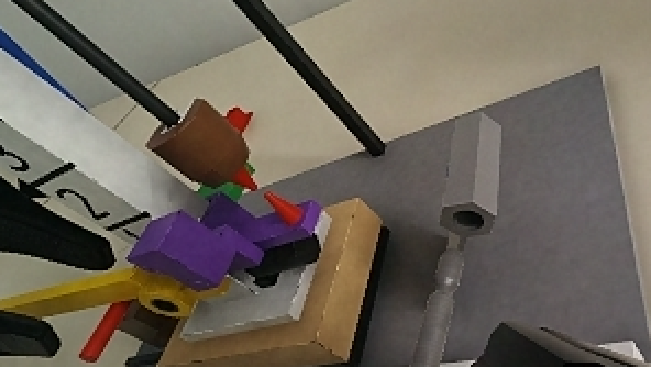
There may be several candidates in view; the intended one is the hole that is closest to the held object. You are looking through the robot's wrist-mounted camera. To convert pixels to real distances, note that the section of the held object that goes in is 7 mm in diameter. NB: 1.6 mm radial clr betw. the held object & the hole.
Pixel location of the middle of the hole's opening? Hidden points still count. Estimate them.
x=467, y=220
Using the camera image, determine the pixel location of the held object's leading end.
x=454, y=251
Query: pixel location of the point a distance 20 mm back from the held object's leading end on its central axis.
x=439, y=310
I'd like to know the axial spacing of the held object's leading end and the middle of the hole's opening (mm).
9.7
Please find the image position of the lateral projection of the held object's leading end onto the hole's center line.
x=464, y=247
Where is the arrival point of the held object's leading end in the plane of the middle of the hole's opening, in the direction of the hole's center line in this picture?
x=457, y=225
